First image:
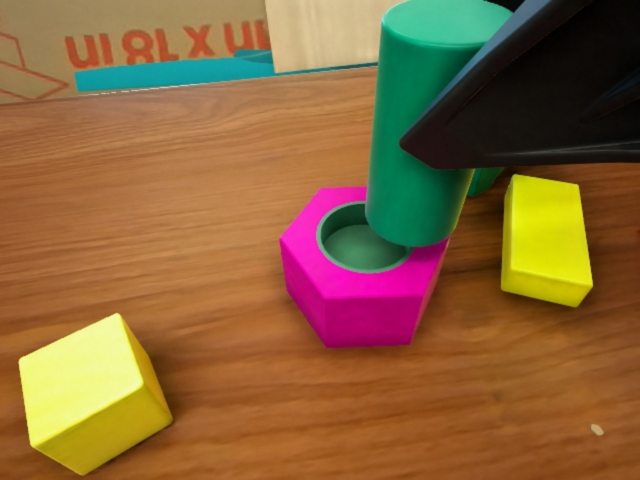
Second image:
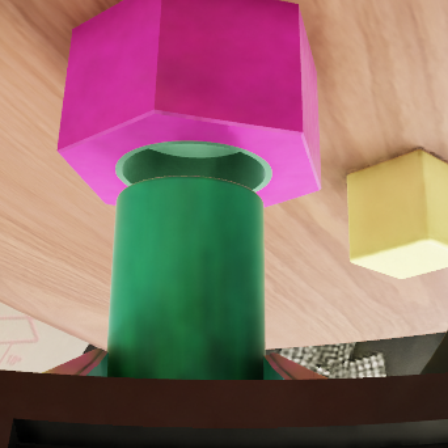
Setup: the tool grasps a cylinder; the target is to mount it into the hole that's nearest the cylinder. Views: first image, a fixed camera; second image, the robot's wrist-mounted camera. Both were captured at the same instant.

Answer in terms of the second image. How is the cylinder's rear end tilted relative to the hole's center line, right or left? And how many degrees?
0 degrees
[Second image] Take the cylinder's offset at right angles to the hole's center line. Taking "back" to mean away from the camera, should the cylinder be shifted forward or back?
back
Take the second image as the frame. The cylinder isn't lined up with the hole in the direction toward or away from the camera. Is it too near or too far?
Too near
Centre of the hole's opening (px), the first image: (365, 234)
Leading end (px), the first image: (410, 214)
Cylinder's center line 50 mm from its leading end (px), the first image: (437, 64)
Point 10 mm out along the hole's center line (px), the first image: (367, 214)
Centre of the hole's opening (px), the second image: (193, 174)
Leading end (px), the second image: (190, 201)
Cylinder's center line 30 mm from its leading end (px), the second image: (185, 346)
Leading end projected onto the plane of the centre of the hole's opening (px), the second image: (192, 147)
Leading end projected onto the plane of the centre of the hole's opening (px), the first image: (405, 239)
